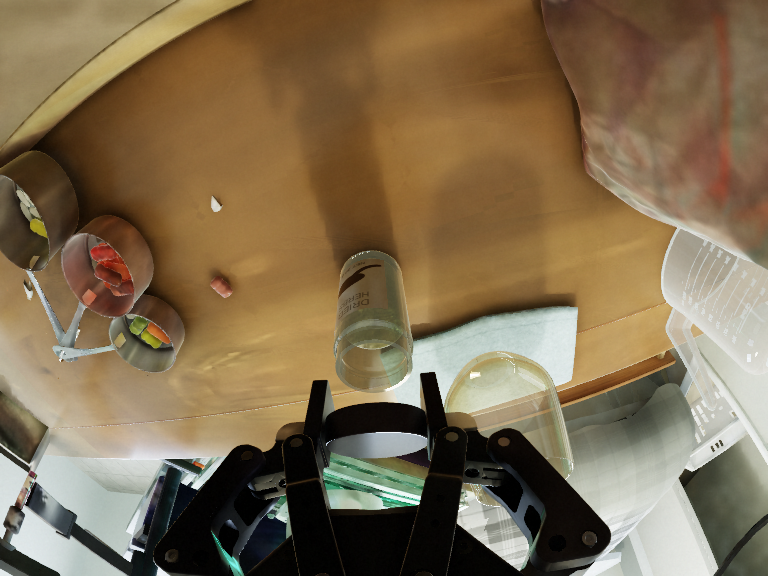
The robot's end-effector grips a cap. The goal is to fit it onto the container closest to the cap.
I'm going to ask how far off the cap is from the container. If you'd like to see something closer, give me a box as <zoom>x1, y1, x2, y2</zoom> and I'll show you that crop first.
<zoom>250, 270, 450, 470</zoom>
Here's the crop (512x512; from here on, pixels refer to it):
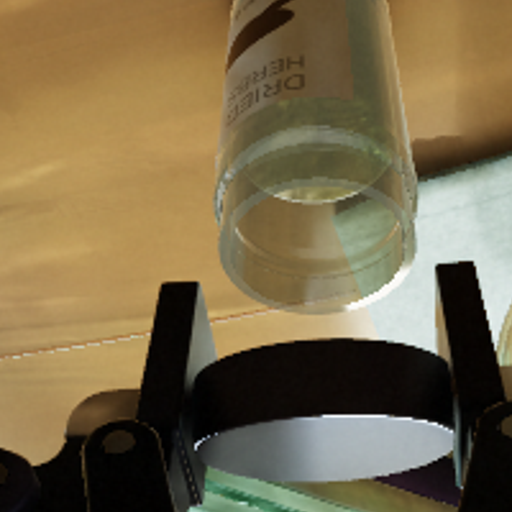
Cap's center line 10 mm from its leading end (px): [326, 441]
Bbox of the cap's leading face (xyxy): [193, 337, 452, 422]
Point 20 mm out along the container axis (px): [320, 331]
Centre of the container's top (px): [317, 251]
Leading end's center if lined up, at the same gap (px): [322, 385]

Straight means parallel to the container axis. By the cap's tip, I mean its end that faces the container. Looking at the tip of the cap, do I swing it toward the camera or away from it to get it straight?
Away

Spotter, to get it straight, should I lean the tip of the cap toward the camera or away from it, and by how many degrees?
Away from the camera, 16.5°
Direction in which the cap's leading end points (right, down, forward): [-0.06, -0.77, 0.64]

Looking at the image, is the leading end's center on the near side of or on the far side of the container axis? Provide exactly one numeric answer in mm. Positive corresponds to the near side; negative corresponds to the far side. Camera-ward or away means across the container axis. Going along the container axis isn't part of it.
0
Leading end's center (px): [323, 385]
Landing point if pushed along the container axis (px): [318, 251]
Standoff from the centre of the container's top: 32 mm
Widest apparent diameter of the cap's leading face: 260 px
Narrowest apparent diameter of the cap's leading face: 85 px
